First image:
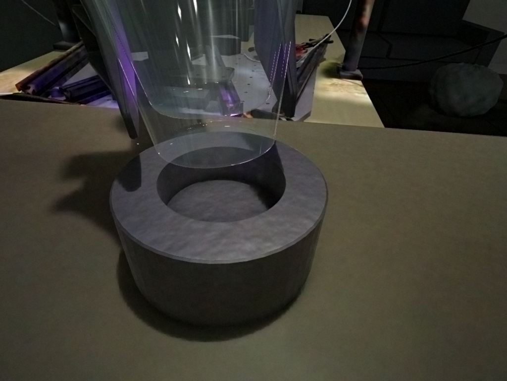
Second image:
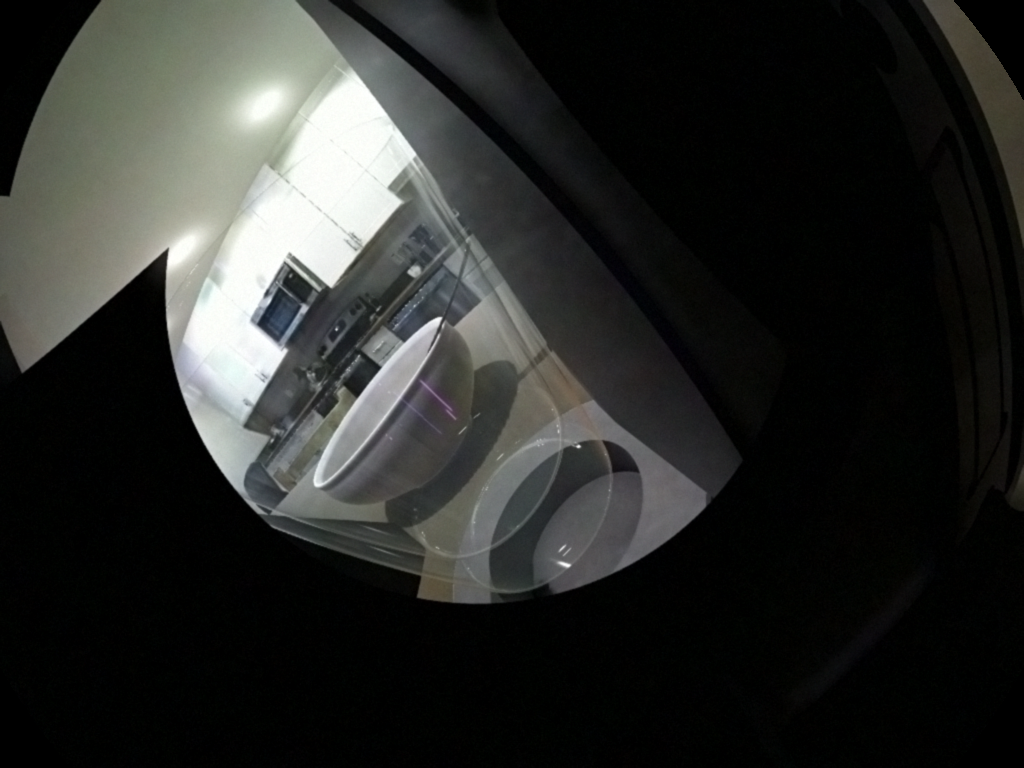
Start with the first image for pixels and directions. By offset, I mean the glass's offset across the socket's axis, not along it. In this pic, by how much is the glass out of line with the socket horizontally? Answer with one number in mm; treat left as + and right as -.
+1.9 mm
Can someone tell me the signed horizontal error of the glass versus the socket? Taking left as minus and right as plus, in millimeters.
-1.9 mm
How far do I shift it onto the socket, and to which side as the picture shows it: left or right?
1.9 mm to the right
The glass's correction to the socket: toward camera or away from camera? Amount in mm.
Toward camera, 4.5 mm.
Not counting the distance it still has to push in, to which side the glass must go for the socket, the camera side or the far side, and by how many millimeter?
To the camera side, 4.5 mm.
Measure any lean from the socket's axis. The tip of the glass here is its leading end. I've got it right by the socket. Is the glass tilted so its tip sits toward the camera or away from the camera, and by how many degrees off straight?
Tip toward the camera, 7°
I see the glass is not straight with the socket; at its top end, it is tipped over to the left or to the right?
It is tipped to the left.
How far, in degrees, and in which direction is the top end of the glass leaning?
4° to the left
